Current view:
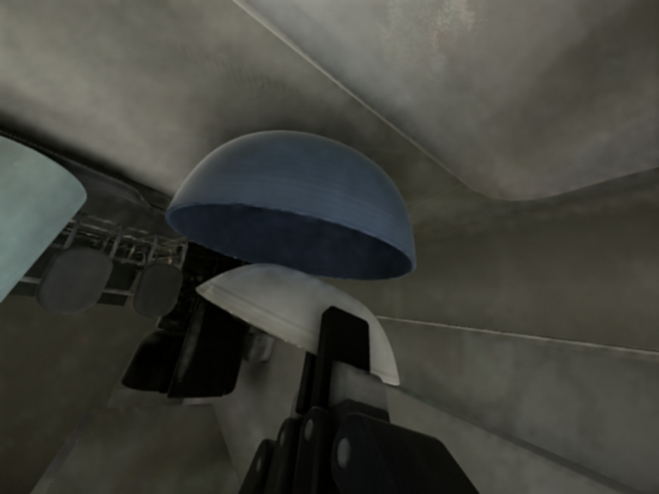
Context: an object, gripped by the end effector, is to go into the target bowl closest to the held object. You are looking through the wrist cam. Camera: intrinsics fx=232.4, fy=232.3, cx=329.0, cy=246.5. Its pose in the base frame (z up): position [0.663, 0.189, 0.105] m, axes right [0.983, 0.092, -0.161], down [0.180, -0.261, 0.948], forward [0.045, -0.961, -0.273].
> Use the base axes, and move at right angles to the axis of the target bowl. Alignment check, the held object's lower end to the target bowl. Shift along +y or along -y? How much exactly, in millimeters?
Hard to tell from this view: somewhere between 7.0 mm -y and 8.0 mm +y. I'd look again from closer, or from another side.
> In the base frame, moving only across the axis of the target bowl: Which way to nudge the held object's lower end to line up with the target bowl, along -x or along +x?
-x
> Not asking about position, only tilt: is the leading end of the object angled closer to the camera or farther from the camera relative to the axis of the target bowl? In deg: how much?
farther, 1.4 degrees
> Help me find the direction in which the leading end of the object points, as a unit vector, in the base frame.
[0.25, -0.03, -0.97]
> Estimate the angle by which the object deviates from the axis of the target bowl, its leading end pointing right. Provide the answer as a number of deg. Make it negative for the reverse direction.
14.7
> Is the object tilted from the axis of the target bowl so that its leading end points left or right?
right
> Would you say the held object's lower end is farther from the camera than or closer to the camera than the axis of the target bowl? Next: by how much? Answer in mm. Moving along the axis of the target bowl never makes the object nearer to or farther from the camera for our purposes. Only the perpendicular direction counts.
Hard to tell from this view: probably between 18.0 mm closer and 3.0 mm closer. I'd look again from closer, or from another side.
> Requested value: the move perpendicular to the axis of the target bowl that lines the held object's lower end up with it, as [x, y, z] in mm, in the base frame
[-20.2, -4.1, 0.0]
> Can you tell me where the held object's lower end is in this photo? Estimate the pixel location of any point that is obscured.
[318, 286]
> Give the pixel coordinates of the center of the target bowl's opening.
[296, 256]
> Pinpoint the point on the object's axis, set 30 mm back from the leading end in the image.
[299, 327]
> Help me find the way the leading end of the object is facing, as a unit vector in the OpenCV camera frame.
[0.40, -0.86, 0.31]
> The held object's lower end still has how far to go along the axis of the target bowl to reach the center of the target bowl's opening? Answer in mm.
19.7 mm
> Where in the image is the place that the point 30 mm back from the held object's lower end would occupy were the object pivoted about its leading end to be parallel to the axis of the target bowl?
[310, 330]
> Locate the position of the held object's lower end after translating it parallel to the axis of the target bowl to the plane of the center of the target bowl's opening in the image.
[323, 260]
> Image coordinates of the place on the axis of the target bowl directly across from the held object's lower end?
[290, 282]
